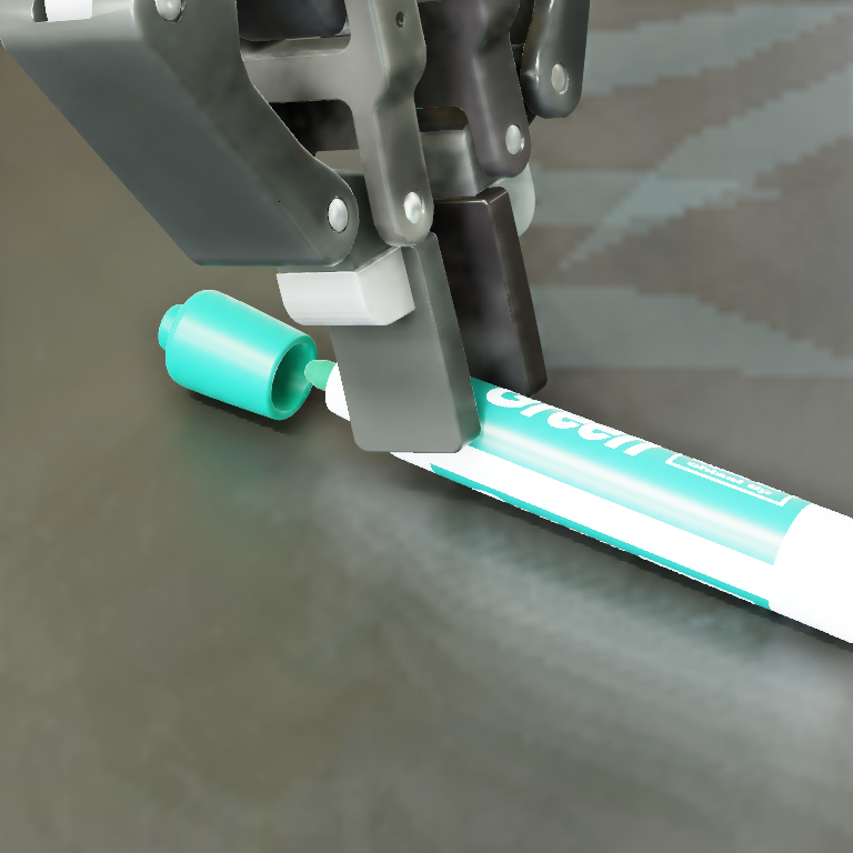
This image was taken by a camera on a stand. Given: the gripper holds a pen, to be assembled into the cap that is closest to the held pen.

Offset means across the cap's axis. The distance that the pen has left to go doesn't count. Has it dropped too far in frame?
No
